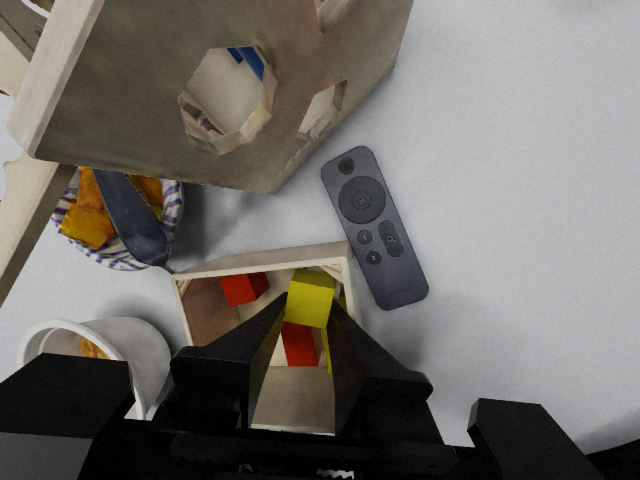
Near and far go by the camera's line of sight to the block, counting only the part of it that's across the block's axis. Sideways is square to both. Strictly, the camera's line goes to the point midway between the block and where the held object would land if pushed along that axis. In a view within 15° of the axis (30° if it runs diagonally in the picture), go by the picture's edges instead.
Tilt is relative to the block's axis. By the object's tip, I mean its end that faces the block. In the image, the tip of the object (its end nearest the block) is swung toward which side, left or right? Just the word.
left
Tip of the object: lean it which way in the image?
Right
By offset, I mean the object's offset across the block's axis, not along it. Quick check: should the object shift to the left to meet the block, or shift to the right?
It should shift to the right.
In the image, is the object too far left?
Yes
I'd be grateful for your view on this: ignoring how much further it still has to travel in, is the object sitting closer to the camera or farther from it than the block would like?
farther
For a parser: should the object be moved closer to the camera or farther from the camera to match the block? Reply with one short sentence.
It should be moved closer to the camera.
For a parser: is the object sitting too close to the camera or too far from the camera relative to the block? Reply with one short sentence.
It is too far from the camera.
